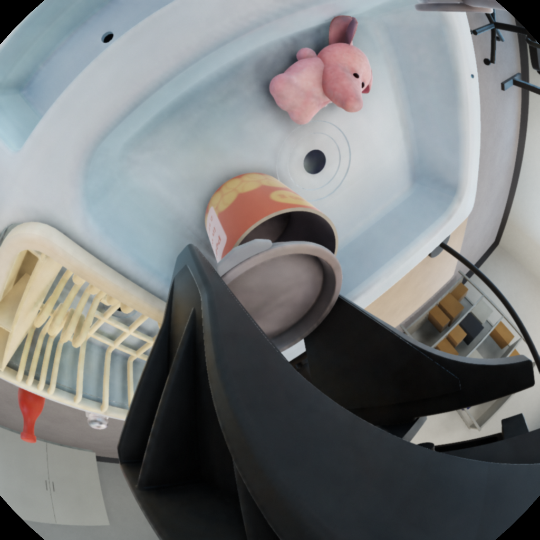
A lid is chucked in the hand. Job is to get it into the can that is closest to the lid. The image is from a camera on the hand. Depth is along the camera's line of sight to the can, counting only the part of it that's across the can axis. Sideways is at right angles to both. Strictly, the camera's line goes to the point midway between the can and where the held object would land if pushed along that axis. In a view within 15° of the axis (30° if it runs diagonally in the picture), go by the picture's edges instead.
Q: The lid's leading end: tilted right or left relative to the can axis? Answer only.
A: left
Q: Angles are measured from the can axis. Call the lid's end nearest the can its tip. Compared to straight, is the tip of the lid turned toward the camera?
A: Yes
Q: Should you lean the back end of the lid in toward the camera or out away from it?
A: toward
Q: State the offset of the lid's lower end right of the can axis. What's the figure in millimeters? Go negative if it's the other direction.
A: -16.4
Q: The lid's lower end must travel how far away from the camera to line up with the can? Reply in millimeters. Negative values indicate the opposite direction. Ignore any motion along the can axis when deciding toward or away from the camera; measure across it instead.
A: +8.5
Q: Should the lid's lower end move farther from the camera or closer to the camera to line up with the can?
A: farther
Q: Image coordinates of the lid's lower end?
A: (265, 302)
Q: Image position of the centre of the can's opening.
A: (285, 264)
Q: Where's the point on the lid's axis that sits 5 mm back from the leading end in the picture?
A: (270, 310)
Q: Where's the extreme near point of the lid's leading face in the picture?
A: (232, 259)
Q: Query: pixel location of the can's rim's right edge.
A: (334, 234)
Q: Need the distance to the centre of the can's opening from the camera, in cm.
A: 11.9 cm
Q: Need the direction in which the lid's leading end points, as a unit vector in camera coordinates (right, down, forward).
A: [-0.43, -0.60, 0.67]
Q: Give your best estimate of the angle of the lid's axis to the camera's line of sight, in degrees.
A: 53
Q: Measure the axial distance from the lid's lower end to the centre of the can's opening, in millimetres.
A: 19.8
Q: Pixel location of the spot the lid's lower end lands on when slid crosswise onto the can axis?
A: (304, 292)
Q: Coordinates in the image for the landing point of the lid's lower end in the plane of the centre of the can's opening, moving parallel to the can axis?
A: (249, 272)
